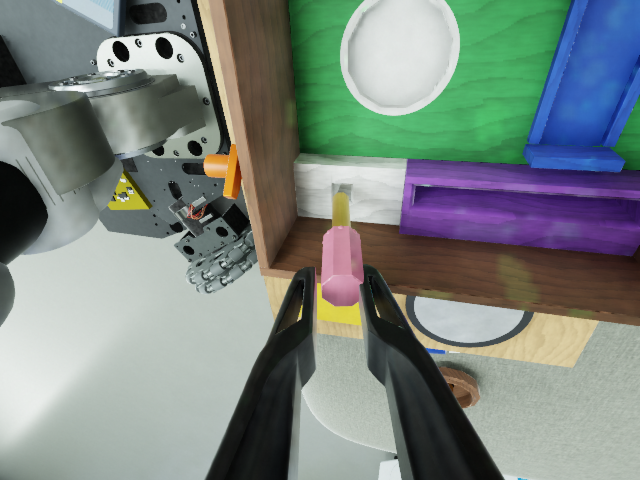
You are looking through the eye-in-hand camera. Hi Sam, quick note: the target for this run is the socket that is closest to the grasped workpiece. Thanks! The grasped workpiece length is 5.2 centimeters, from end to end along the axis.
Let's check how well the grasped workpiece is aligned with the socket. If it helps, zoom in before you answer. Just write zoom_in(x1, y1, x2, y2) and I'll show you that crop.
zoom_in(280, 140, 400, 260)
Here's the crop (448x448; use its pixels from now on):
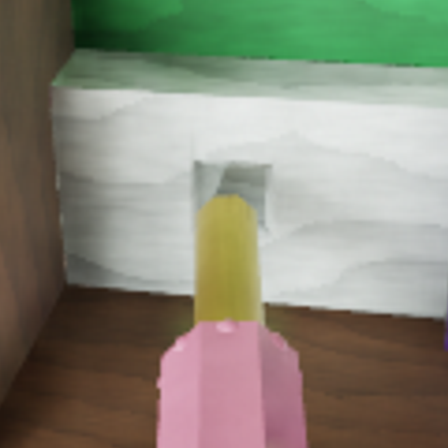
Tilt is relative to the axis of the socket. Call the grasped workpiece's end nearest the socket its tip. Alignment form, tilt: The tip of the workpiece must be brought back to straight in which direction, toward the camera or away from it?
The tip must be brought back 4° toward the camera.
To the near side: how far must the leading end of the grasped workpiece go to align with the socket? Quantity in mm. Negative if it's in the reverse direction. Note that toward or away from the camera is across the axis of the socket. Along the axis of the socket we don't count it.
-3.7
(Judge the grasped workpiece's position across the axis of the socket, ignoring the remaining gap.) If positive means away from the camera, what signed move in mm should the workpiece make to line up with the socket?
+3.7 mm
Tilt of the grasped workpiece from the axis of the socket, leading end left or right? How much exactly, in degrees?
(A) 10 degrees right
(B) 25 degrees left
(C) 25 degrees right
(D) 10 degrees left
D
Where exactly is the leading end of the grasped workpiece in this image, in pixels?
(226, 209)
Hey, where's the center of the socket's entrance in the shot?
(233, 199)
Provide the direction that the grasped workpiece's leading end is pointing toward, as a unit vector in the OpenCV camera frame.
[0.04, -0.58, 0.82]
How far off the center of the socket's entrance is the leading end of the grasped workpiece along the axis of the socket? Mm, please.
8.7 mm
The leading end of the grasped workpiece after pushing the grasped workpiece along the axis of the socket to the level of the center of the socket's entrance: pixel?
(241, 170)
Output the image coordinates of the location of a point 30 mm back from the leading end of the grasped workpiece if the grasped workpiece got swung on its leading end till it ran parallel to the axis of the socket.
(159, 381)
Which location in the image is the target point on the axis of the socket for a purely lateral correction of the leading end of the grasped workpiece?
(218, 239)
